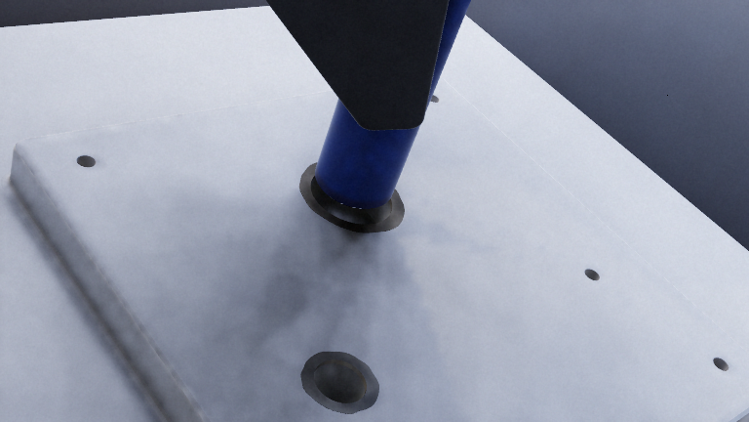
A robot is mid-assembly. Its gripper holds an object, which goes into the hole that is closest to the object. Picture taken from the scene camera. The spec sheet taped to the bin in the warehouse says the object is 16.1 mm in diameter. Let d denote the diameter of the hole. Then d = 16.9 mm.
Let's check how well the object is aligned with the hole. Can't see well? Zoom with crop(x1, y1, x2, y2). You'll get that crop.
crop(270, 80, 450, 260)
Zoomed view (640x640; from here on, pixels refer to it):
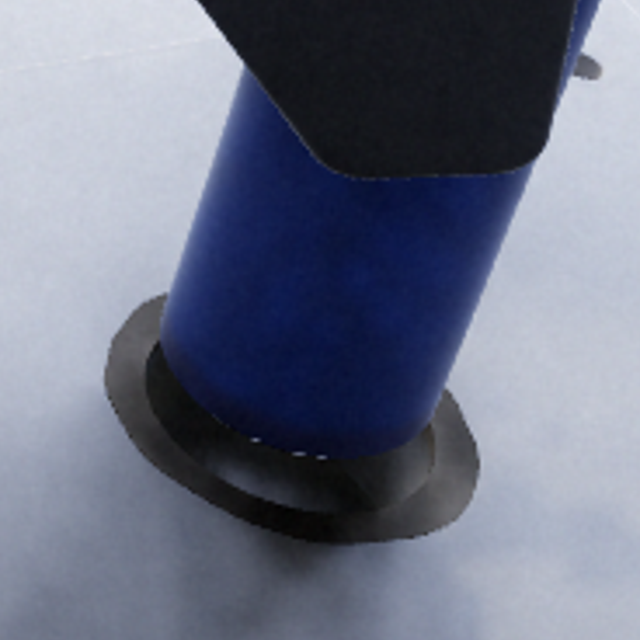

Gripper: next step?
Swing the object's top 4° away from the camera, pivoting on its bottom. Shift the object 1 mm right. Then slide it straight in.

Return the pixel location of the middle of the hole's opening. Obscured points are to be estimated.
[291, 410]

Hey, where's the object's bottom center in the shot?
[298, 363]

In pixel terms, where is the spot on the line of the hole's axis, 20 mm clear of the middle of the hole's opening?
[404, 124]

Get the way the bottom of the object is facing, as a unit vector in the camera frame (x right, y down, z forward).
[-0.28, 0.71, 0.64]

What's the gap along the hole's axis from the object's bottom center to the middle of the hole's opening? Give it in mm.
3 mm

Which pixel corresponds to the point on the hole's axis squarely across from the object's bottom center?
[308, 366]

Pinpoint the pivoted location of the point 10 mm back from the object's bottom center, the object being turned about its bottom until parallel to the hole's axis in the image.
[354, 222]

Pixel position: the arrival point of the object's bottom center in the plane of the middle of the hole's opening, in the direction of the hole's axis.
[280, 408]

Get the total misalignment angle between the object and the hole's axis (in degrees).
4°
